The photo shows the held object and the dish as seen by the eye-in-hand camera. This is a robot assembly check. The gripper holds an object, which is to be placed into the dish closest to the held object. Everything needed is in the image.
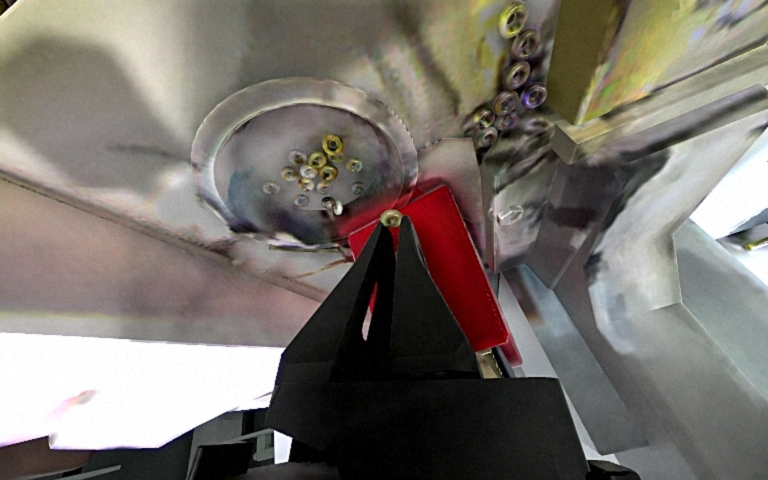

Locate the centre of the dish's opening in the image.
(318, 192)
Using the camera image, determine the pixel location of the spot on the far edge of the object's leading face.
(391, 223)
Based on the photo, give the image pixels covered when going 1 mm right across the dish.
1.9
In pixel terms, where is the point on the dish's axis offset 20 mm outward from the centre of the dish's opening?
(321, 220)
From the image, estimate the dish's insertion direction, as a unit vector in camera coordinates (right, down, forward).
[-0.22, -0.81, 0.55]
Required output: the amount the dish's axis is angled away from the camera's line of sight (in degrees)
44
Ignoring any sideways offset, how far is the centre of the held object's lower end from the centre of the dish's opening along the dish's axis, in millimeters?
26 mm
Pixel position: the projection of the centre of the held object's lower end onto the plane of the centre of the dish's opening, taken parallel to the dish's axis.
(380, 179)
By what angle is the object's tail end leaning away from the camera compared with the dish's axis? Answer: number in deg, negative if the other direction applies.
-1
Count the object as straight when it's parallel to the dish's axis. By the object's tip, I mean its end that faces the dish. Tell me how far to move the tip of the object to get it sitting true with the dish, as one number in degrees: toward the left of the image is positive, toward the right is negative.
13°
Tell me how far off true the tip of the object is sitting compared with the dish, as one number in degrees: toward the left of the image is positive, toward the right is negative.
-13°
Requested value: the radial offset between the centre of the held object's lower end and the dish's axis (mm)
34
